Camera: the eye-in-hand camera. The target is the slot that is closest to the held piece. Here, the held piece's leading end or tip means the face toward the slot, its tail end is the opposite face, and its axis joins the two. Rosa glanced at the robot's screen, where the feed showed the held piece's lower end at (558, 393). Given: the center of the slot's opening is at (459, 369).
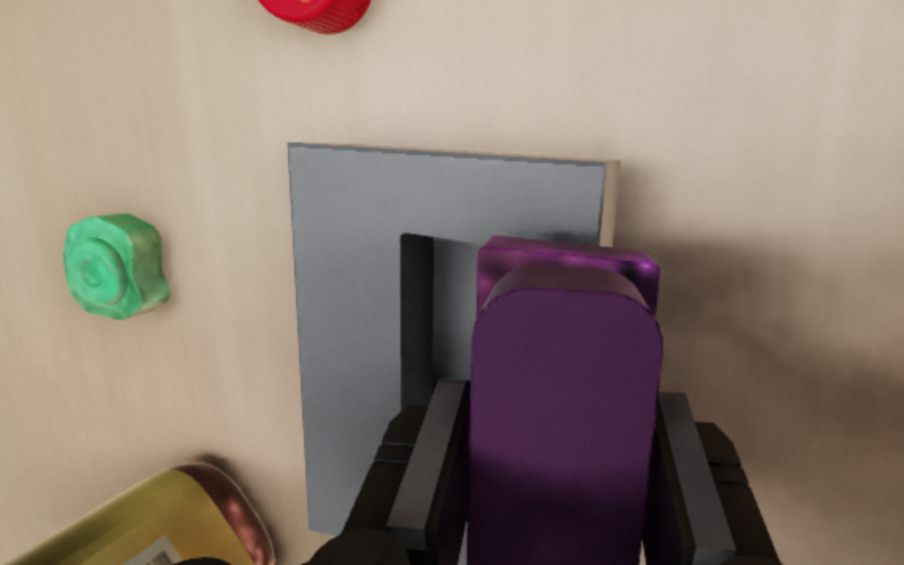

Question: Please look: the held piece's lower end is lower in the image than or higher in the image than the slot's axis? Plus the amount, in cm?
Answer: higher, 0.33 cm

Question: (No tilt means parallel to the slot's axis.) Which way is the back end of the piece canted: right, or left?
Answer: It's canted right.

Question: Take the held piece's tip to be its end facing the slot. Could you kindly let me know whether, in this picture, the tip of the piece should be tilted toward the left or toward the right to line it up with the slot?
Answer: The tip should be tilted toward the right.

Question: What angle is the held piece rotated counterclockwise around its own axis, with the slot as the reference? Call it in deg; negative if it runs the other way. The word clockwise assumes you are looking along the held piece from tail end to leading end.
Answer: 0.9

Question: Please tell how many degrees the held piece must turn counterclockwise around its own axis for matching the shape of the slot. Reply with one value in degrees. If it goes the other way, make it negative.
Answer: -0.9

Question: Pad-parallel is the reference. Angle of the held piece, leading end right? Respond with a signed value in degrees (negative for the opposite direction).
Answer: 0.2
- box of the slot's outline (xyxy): [399, 232, 530, 496]
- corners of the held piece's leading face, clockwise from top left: (488, 235), (649, 243), (620, 532), (479, 521)
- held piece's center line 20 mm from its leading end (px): (557, 435)
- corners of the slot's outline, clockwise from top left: (399, 232), (530, 245), (515, 496), (400, 473)
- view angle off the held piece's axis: 22.3 deg
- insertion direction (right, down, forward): [0.26, -0.26, 0.93]
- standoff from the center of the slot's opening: 1.56 cm
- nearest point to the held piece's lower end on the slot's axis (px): (434, 393)
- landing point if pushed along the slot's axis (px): (571, 368)
